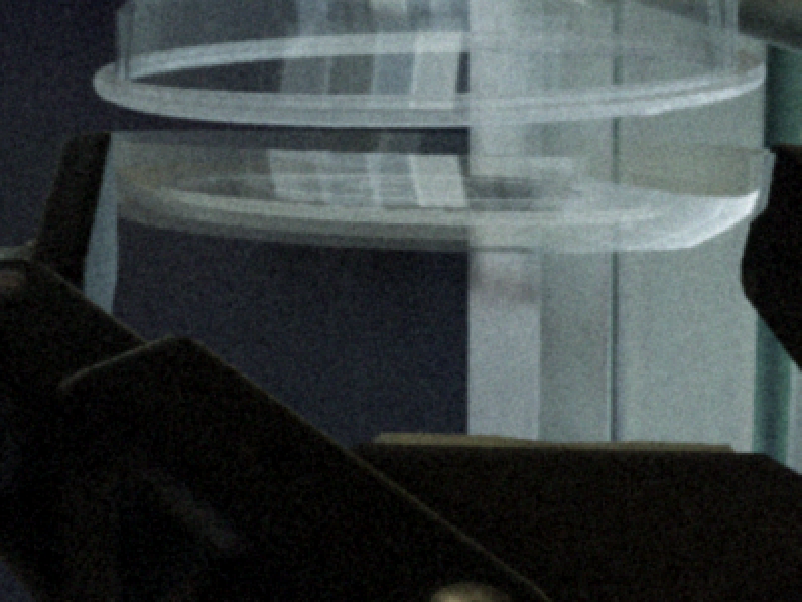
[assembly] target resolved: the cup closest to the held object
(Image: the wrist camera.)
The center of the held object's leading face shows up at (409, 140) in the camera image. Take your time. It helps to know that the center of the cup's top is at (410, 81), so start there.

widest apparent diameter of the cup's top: 667 px
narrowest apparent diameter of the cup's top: 78 px
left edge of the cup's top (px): (103, 86)
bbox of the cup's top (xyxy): [94, 51, 762, 130]
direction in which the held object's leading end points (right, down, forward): [0.02, -1.00, -0.04]
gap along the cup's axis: 8.7 mm
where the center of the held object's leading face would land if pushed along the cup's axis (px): (409, 81)
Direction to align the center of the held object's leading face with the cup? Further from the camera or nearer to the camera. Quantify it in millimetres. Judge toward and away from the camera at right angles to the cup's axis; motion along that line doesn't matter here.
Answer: Unclear from this view: probably between 5.0 mm nearer and 6.0 mm further. I'd look again from closer, or from another side.
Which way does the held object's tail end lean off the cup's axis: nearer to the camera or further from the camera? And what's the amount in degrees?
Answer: 8° nearer
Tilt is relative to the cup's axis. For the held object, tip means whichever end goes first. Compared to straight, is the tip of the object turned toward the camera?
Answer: No
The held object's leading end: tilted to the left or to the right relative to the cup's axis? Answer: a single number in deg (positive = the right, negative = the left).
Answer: +2
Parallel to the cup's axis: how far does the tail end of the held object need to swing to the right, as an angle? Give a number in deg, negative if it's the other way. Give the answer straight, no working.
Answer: +2
